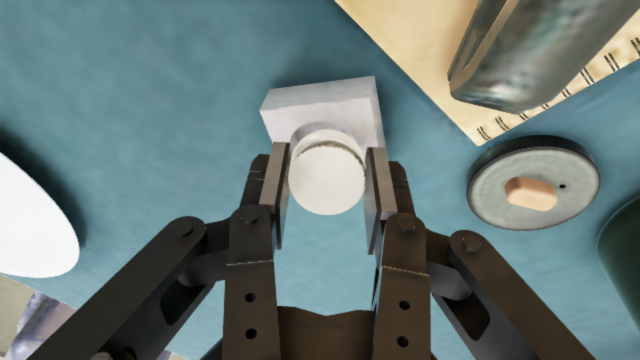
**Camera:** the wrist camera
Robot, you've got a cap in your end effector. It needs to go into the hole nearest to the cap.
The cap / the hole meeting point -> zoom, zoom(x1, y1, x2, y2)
zoom(250, 60, 430, 240)
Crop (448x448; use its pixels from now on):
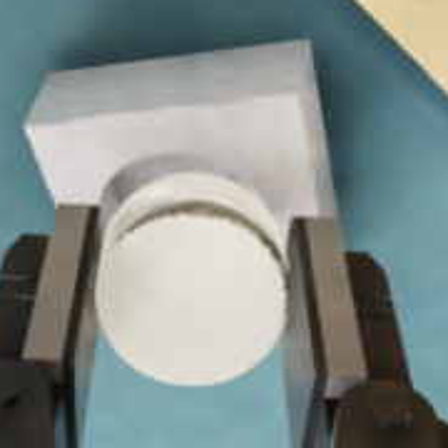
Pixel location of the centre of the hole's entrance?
[184, 225]
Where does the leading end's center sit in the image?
[192, 256]
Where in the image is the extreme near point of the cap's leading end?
[210, 173]
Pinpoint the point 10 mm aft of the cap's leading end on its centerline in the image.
[192, 280]
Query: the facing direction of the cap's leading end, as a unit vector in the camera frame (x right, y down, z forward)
[0.01, -0.41, 0.91]
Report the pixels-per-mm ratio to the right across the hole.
5.3
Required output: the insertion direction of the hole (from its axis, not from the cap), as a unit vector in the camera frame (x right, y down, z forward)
[0.18, -0.69, 0.71]
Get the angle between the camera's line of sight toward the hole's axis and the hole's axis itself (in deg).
41
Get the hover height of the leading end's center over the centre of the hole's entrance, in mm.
18
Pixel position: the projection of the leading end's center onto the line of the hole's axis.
[167, 288]
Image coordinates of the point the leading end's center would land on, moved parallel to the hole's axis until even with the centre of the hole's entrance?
[207, 194]
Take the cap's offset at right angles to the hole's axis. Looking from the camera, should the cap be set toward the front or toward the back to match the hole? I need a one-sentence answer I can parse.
It should be set toward the back.
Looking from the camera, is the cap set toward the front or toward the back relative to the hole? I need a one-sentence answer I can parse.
It is set toward the front.
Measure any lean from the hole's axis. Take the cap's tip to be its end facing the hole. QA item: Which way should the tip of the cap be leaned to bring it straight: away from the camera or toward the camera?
The tip should be leaned 21° toward the camera.
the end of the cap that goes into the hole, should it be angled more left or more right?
right
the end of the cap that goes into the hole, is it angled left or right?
left
